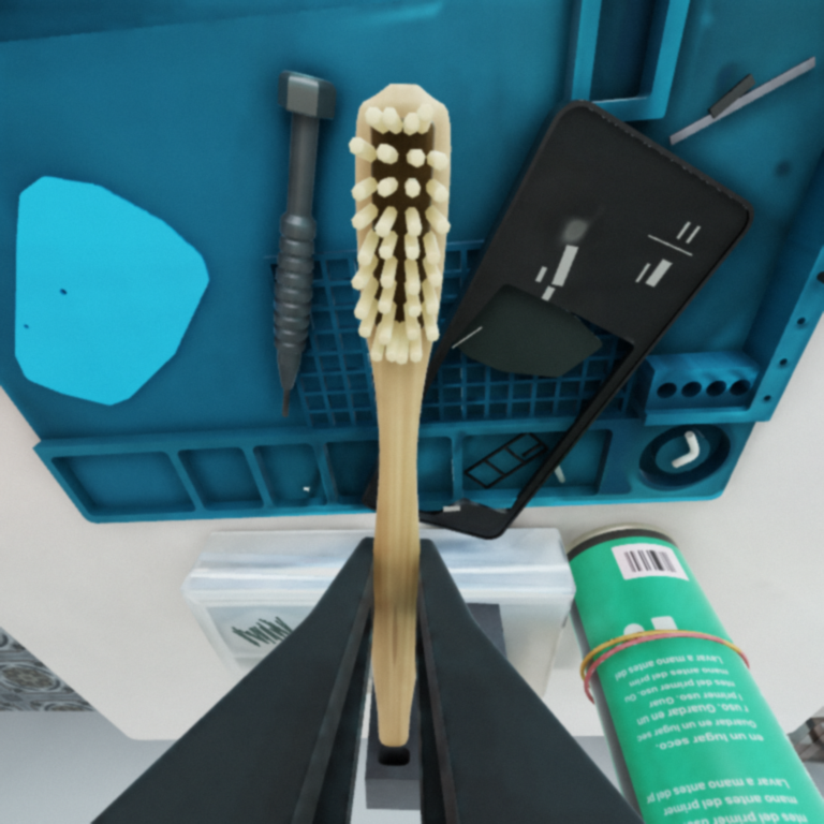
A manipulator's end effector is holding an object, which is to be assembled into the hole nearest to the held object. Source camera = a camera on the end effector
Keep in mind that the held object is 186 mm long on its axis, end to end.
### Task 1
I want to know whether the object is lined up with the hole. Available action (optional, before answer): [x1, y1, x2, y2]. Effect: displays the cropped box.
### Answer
[340, 670, 460, 790]
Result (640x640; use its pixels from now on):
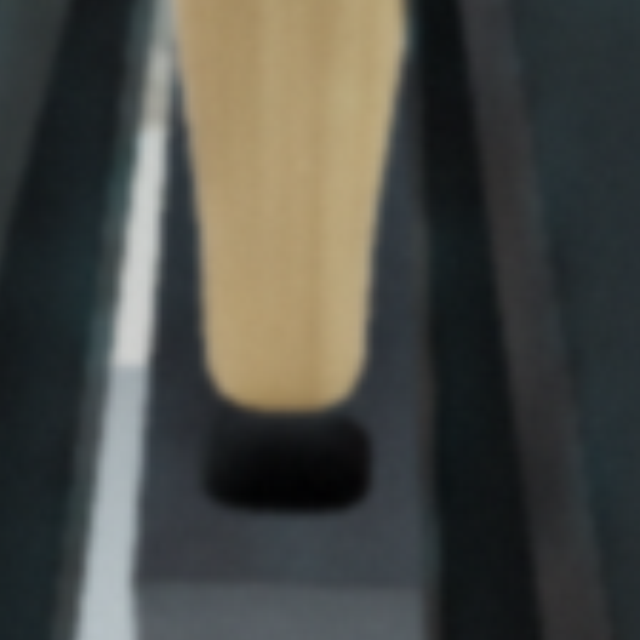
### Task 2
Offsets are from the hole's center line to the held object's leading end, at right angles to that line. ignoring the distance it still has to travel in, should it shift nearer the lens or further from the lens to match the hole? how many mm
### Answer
nearer the lens, 2.2 mm
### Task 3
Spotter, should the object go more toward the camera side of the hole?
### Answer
Yes
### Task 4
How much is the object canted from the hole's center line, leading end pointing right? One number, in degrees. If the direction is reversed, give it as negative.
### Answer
1
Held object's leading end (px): (284, 388)
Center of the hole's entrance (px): (286, 461)
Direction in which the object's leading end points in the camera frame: [-0.03, 0.82, 0.58]
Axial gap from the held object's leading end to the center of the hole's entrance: 5.9 mm
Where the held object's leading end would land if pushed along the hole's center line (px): (282, 420)
